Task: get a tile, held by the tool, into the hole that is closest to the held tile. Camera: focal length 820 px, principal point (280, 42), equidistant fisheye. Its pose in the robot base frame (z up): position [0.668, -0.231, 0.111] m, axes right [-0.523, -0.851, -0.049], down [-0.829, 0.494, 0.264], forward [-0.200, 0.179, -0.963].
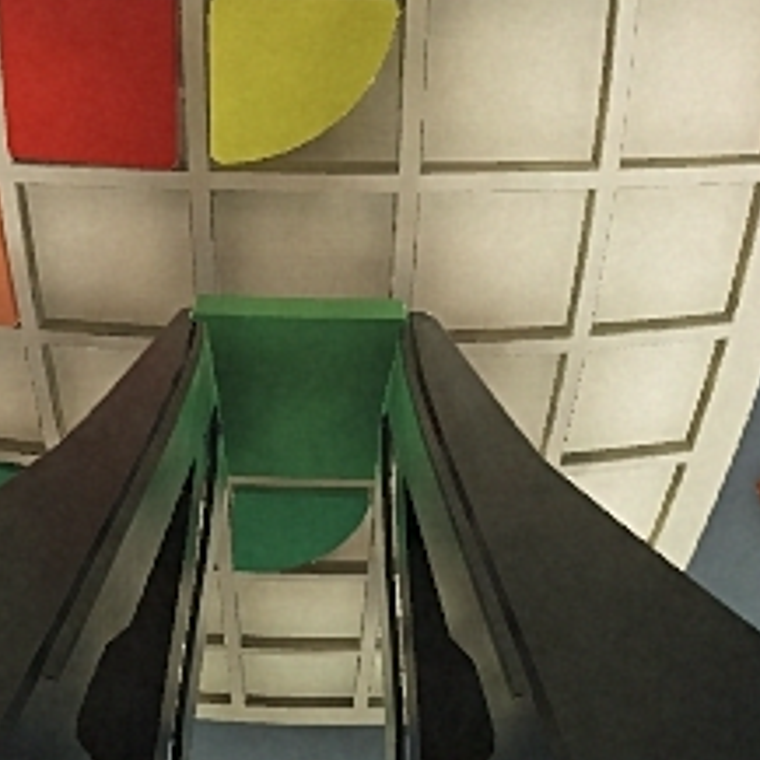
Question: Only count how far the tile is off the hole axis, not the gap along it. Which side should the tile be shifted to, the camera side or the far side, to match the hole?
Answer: The camera side, 2 mm.

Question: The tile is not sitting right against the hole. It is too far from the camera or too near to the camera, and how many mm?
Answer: Too far from the camera, by 2 mm.

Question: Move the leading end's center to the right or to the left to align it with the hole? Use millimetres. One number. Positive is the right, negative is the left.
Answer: 0

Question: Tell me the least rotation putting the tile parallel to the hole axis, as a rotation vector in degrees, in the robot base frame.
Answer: [-3, -3, 0]

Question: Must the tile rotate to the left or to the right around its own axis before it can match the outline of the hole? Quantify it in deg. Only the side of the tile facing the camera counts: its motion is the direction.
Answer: left, 1.1°

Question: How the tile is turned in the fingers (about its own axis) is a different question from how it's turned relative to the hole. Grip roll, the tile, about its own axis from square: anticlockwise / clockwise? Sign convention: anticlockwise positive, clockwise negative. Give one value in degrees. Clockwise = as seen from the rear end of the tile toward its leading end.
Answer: -0.5

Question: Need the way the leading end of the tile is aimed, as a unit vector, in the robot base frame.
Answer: [-0.05, 0.04, -1.00]

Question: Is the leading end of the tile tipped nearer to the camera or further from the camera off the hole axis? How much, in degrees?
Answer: further, 3.8°

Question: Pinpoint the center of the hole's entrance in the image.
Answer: (303, 272)

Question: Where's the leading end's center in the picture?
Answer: (297, 381)

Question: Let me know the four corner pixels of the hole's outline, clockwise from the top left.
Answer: (210, 190), (397, 192), (388, 343), (218, 341)

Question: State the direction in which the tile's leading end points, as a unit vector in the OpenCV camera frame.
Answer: [0.04, -0.20, 0.98]

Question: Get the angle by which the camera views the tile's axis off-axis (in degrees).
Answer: 35.2°

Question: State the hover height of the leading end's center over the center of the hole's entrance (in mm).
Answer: 23 mm

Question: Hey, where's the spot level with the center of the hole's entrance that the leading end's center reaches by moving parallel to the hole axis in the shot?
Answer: (302, 285)
